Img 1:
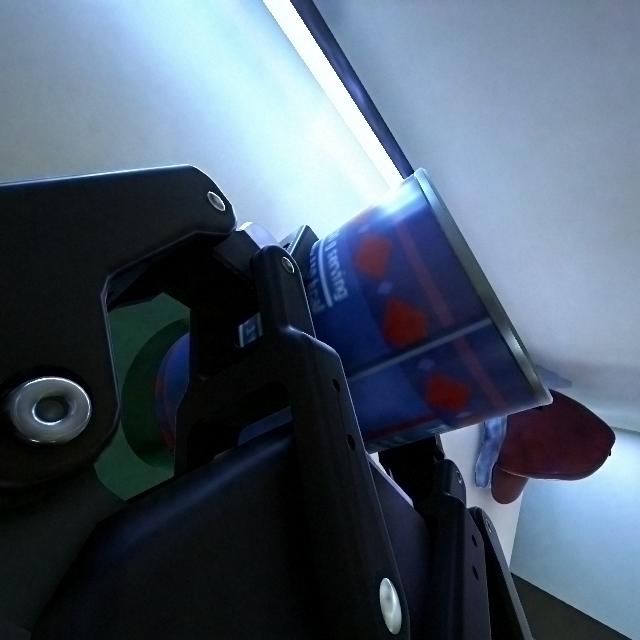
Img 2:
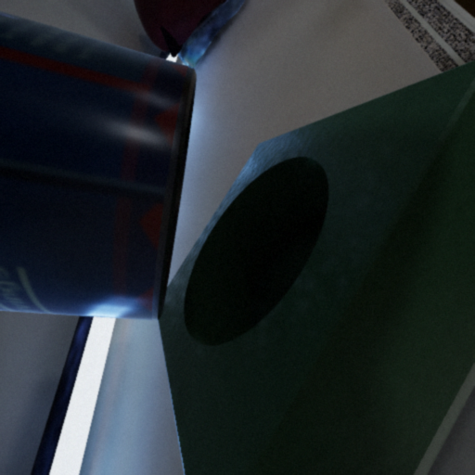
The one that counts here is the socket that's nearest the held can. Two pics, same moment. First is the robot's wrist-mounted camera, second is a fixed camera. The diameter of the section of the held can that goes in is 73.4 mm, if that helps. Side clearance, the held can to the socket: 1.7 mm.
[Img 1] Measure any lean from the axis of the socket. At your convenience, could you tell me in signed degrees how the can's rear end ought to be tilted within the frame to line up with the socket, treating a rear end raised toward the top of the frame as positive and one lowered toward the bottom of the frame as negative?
-25°
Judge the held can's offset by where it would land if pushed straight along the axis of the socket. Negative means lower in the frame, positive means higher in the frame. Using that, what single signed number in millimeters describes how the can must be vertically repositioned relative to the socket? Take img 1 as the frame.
+2.0 mm
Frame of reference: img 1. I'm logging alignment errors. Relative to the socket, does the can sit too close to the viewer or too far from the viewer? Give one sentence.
It sits too close to the viewer.
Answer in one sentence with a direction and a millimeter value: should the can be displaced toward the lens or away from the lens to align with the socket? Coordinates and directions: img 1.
It should be displaced 3.4 mm away from the lens.
